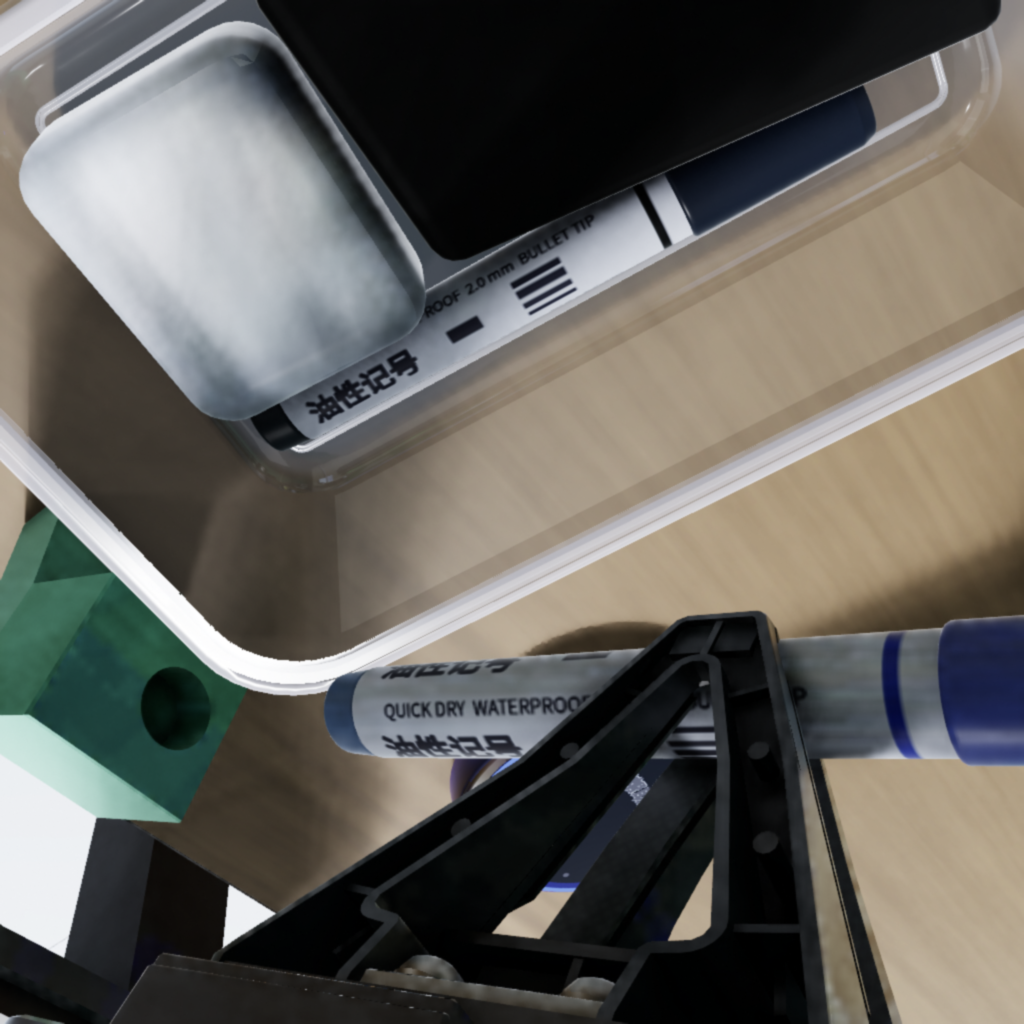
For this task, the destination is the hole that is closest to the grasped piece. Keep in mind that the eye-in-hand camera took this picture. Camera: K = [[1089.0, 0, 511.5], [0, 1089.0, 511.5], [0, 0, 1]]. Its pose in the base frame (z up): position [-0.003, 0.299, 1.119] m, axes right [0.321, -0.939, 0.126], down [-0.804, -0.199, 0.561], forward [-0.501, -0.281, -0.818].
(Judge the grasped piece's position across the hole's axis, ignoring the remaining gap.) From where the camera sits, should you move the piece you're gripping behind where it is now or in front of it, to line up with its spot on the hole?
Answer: In front
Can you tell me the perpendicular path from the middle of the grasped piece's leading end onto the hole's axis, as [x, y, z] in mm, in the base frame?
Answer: [2.4, 3.2, 0.7]
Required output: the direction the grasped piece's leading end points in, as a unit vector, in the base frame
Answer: [-0.64, 0.59, -0.48]
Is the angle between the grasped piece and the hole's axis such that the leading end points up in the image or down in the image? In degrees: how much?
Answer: Down, 1 deg
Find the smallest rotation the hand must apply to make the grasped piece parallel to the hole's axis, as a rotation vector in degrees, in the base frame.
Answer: [-1, -1, 0]
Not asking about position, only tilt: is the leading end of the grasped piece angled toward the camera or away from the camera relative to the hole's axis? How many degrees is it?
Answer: 0 deg
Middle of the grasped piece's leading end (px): [350, 713]
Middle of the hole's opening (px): [176, 708]
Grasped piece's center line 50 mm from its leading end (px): [586, 705]
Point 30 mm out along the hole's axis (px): [280, 705]
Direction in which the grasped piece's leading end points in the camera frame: [-0.82, 0.13, 0.55]
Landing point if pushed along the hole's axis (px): [191, 716]
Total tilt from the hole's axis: 1 deg
